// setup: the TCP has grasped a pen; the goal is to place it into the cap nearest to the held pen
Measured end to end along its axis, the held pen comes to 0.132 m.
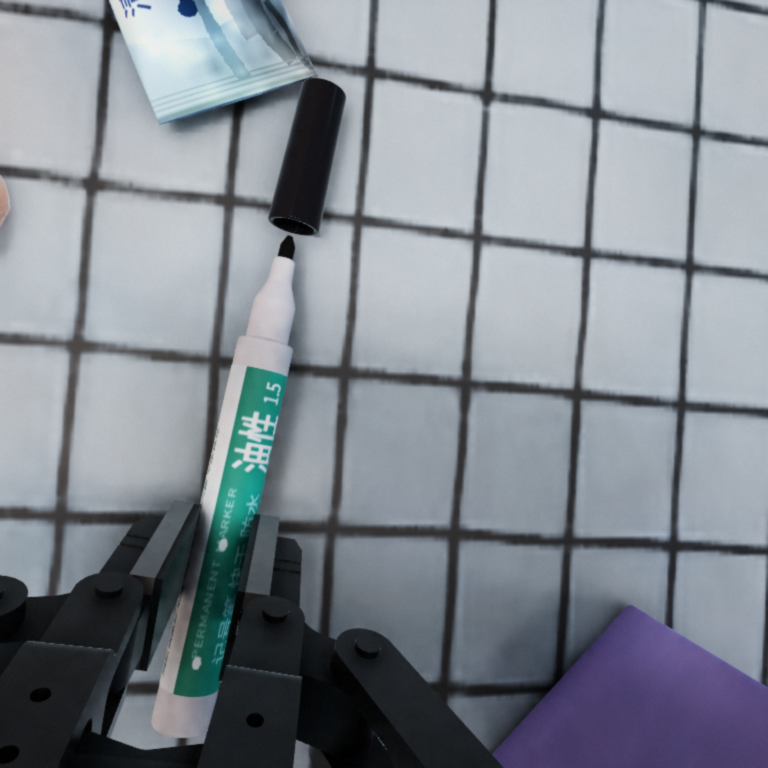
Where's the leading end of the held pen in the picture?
[289, 236]
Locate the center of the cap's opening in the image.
[293, 226]
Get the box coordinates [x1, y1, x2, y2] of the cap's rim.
[273, 218, 313, 234]
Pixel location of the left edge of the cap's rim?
[272, 220]
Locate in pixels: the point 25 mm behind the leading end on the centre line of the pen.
[271, 321]
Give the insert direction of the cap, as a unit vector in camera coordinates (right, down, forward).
[0.21, -0.98, 0.06]
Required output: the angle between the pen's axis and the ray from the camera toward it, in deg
70
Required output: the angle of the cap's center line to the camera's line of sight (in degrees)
74
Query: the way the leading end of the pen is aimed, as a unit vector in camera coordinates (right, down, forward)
[0.19, -0.97, 0.13]
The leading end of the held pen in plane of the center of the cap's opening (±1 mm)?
No
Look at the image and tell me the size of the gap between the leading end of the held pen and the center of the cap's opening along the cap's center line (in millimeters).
4
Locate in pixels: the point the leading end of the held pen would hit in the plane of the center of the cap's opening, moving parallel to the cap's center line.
[292, 223]
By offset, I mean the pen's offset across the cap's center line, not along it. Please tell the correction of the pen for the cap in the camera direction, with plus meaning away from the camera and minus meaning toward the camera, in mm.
+3 mm
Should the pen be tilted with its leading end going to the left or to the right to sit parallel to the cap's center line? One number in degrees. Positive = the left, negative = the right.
0
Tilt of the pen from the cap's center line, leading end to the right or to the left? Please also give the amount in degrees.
0°
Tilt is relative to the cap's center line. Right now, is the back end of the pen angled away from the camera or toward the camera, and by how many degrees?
Toward the camera, 4 degrees
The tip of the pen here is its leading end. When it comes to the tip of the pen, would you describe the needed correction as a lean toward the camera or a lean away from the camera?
Toward
